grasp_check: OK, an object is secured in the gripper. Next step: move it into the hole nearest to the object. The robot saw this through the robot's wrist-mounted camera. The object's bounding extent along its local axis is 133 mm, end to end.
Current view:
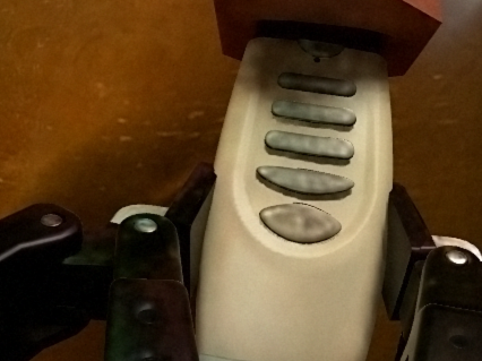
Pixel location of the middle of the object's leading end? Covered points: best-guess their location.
(315, 59)

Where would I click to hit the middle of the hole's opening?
(321, 41)

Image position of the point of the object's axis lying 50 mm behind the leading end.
(300, 193)

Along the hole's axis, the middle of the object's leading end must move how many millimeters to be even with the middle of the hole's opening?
6.6 mm

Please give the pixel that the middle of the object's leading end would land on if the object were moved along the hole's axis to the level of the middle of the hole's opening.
(316, 43)

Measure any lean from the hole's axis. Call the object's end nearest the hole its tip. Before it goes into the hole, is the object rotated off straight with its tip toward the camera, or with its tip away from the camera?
It's rotated with its tip away from the camera.

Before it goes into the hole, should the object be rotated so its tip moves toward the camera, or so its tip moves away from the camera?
It should be rotated so its tip moves toward the camera.

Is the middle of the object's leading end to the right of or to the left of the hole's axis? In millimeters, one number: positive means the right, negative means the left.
-1.5

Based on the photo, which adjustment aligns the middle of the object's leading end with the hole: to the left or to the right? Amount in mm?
Right, 1.5 mm

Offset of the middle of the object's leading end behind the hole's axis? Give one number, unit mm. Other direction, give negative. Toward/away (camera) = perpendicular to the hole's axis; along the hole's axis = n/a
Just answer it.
+1.8

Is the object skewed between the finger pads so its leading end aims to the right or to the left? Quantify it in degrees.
Right, 0.9°
